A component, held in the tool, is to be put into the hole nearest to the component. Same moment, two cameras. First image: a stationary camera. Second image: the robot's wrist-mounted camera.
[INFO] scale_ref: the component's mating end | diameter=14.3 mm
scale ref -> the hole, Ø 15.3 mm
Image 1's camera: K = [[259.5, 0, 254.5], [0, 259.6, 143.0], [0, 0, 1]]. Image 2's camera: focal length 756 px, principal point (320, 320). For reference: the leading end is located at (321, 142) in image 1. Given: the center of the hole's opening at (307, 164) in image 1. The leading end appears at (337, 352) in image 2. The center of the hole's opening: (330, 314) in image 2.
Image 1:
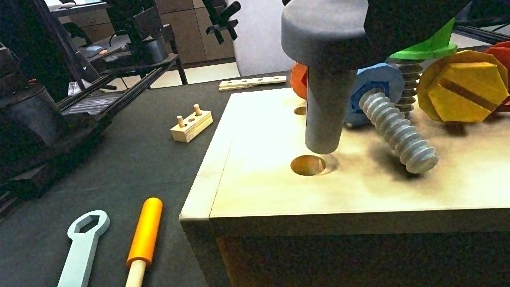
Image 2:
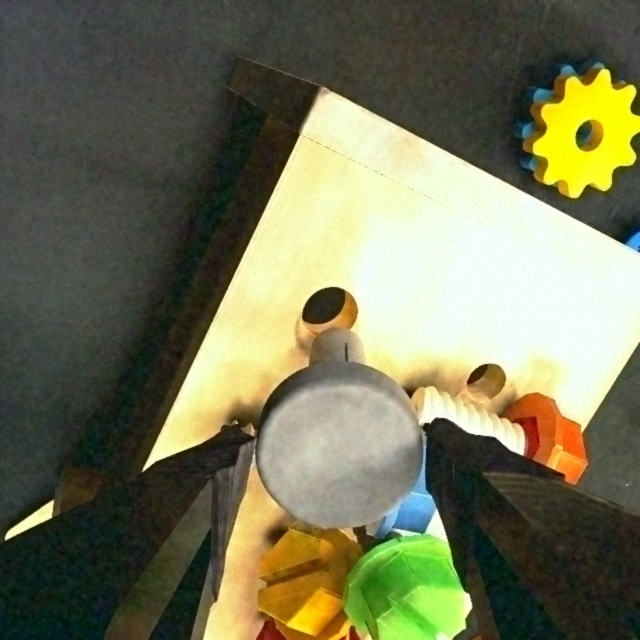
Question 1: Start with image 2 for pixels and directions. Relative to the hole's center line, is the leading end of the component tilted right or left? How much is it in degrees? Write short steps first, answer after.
Leading end at (337, 352)
50 mm back along its center line: (339, 446)
If it were straight, that would be at (405, 454)
The difference has a component of 64.4 px left
At about 4.86 px/mm, that's 64.4 / 4.86 = 13.3 mm
Its tail end leans asin(13.3 / 50) = 15° that way, so its leading end points right
Answer: right, 15 degrees

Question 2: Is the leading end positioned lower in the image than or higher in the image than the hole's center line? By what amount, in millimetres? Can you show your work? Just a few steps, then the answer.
Leading end at (337, 352), hole at (330, 314)
Gap along the axis ≈ 9.7 mm
Pushed straight in, it lands at (327, 337)
Its miss has a component of 22.9 px down in the image
Scale that way ≈ 3.43 px/mm
Offset = 22.9 / 3.43 = 6.7 mm
Answer: lower, 6.7 mm

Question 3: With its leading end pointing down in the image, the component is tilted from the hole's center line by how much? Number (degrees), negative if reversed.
3
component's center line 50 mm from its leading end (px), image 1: (338, 25)
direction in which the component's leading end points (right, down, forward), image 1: [0.09, 0.67, 0.74]
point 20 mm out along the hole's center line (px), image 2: (351, 344)
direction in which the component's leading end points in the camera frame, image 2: [0.02, -0.33, 0.94]
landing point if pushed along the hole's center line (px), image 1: (321, 160)

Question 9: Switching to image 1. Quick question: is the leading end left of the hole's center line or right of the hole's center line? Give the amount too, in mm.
right, 6.0 mm

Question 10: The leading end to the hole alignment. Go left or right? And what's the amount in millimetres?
left, 6.0 mm
